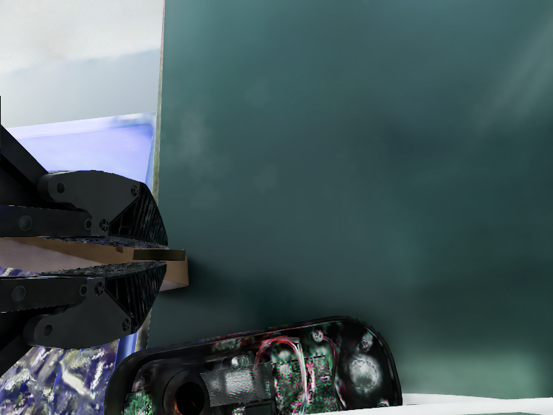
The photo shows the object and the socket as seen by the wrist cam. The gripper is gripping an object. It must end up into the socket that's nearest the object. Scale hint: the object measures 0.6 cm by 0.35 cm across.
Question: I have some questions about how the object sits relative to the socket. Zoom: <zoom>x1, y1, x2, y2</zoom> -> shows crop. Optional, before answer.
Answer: <zoom>90, 190, 200, 300</zoom>
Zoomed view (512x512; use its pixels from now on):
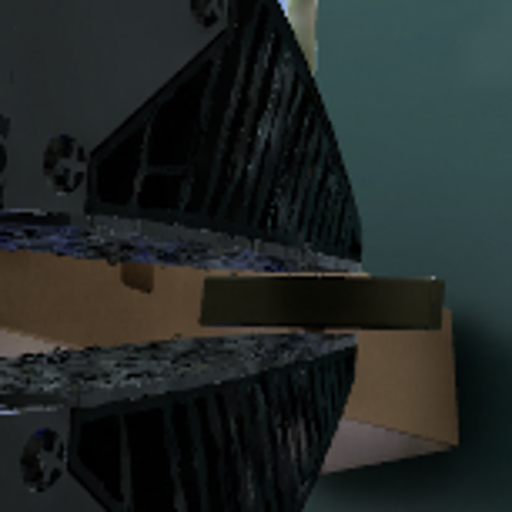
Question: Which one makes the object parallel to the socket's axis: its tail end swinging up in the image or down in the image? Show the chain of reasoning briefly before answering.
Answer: Leading end at (207, 301)
30 mm back along its center line: (438, 304)
If it were straight, that would be at (437, 252)
The difference has a component of 50.2 px down in the image
At about 8.53 px/mm, that's 50.2 / 8.53 = 5.9 mm
Its tail end leans asin(5.9 / 30) = 11° that way, so its leading end points up in the image
Answer: up
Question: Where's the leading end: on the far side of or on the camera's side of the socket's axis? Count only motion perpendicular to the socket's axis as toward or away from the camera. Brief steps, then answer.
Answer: Leading end at (207, 301), socket at (137, 255)
Gap along the axis ≈ 13.9 mm
Pushed straight in, it lands at (104, 322)
Its miss has a component of 45.7 px towards the camera
Scale that way ≈ 4.84 px/mm
Offset = 45.7 / 4.84 = 9.4 mm
Answer: camera's side
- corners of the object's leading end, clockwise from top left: (202, 274), (218, 277), (213, 327), (196, 325)
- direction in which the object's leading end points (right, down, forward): [-0.98, 0.01, 0.19]
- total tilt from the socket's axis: 12 degrees
